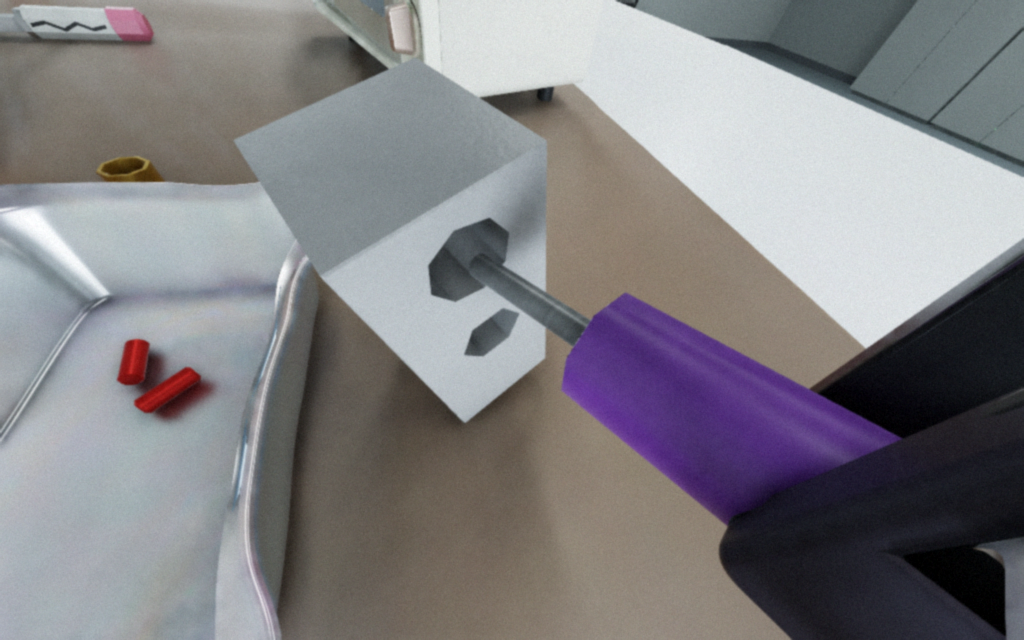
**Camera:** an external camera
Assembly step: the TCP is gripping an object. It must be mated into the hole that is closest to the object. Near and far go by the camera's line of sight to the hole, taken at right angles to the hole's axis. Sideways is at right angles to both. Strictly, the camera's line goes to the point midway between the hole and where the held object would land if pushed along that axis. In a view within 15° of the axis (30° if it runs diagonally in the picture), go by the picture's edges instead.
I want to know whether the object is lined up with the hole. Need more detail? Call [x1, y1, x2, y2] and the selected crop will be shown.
[310, 140, 760, 590]
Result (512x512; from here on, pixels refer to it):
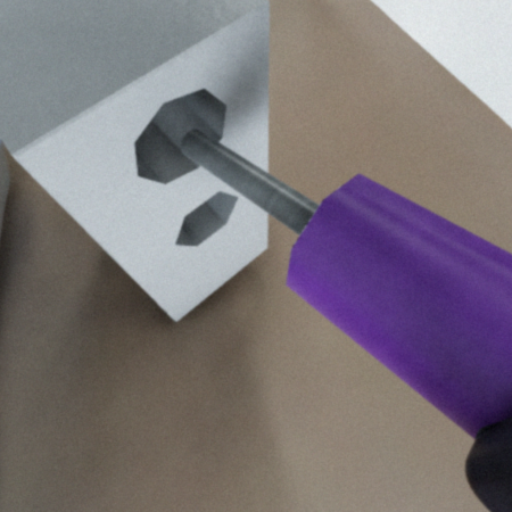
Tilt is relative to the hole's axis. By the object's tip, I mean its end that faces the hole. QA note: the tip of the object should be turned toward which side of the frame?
Right
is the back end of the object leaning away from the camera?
no
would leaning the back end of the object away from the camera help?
yes
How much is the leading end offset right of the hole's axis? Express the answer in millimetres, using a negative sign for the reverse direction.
+0.9
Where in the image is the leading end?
x=189, y=141
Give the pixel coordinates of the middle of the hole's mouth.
x=183, y=140
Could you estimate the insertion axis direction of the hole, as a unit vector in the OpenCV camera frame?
[-0.63, -0.65, 0.42]
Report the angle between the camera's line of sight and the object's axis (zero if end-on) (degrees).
46.6
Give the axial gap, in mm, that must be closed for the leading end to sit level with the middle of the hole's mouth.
1.1 mm
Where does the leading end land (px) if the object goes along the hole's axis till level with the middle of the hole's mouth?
x=186, y=137
